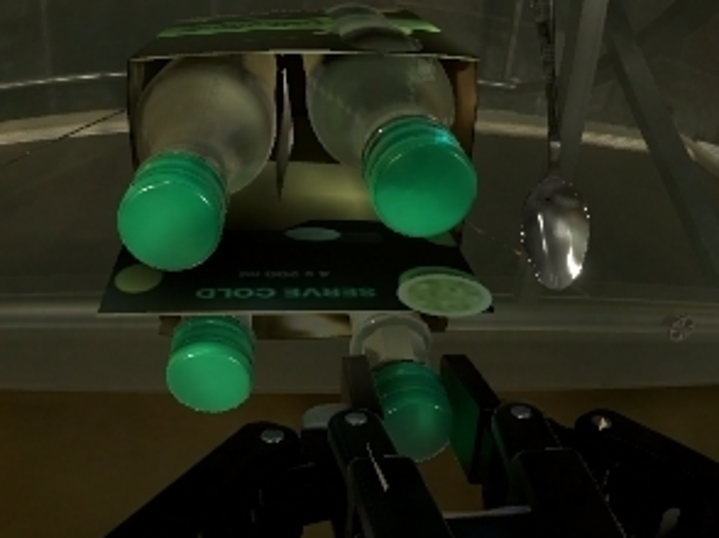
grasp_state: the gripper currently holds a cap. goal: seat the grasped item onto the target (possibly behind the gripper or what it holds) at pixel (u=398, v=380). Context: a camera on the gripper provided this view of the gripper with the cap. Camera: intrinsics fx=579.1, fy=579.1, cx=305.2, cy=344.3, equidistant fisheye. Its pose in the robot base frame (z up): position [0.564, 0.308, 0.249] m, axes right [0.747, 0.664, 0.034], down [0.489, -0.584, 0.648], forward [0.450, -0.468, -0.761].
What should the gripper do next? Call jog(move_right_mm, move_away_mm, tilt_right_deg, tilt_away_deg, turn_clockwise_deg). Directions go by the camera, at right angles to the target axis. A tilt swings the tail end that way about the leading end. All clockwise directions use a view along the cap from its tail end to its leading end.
jog(-0.2, -4.4, -1, 3, 0)

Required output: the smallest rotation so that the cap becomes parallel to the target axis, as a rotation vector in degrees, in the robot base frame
[2, 2, 0]

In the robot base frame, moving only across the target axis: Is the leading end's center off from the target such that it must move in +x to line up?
no

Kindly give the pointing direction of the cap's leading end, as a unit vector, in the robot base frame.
[0.04, -0.04, -1.00]

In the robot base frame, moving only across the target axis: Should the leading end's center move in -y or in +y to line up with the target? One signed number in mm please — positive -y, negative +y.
-2

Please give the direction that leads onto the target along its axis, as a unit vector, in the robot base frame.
[0.00, 0.00, -1.00]
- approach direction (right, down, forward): [-0.03, -0.65, 0.76]
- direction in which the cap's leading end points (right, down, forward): [-0.03, -0.60, 0.80]
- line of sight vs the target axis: 45 deg
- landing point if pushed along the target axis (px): [401, 390]
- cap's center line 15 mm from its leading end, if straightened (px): [410, 432]
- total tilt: 3 deg
